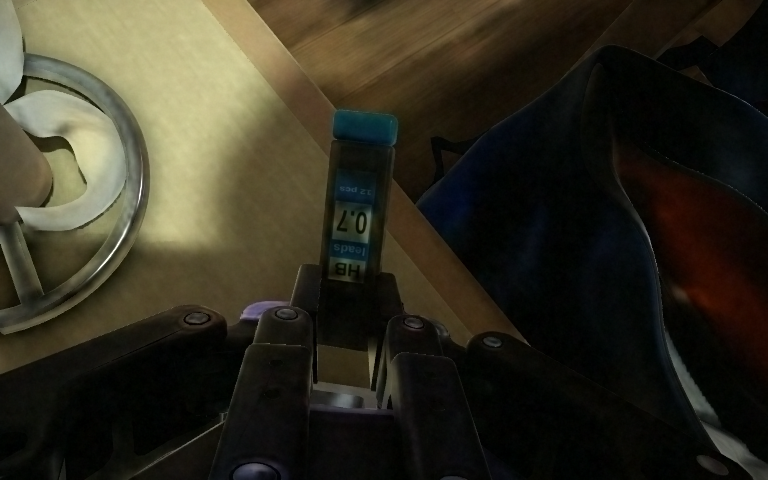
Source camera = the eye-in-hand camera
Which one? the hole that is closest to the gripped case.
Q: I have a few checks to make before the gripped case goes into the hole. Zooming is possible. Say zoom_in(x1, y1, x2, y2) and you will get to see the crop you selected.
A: zoom_in(30, 30, 450, 450)
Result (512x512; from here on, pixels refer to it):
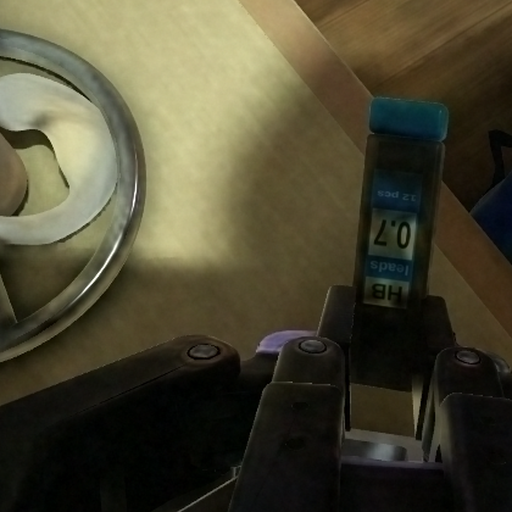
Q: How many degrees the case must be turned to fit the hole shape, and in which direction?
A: 13° counterclockwise
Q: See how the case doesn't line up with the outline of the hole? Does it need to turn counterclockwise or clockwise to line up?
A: counterclockwise
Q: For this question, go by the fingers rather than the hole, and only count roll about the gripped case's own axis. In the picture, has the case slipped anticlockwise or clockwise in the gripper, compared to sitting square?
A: clockwise
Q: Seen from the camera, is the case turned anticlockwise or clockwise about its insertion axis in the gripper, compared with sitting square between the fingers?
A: Clockwise
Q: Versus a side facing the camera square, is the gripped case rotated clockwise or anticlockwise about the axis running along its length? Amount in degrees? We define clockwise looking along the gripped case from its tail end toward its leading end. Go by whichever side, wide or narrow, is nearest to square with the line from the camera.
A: Clockwise, 10 deg
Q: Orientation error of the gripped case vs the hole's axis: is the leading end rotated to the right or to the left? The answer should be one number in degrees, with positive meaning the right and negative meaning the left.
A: +5
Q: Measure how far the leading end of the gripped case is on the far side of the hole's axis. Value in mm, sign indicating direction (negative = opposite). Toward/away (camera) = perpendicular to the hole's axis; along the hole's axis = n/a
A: 0
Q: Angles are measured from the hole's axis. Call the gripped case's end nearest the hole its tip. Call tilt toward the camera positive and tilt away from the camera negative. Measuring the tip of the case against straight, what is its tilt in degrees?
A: -2°
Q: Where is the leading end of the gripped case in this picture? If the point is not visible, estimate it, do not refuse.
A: [381, 383]
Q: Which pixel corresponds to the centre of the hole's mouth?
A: [366, 451]
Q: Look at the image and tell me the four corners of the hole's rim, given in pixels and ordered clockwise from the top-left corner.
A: [325, 435], [406, 447], [409, 469], [322, 456]
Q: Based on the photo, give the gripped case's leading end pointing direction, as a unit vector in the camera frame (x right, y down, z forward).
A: [-0.11, 0.98, 0.15]
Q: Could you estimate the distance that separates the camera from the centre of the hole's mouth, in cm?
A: 17.7 cm
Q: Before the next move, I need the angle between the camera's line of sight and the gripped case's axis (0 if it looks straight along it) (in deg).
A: 69 deg
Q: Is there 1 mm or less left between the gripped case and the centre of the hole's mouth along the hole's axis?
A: No
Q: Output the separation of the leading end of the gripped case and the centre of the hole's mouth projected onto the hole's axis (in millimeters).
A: 20 mm
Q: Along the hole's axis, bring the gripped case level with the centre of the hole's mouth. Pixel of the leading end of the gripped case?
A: [367, 452]
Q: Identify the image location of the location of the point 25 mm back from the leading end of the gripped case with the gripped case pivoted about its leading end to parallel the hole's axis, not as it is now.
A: [398, 293]
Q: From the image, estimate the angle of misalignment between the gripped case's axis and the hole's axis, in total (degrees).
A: 5 deg
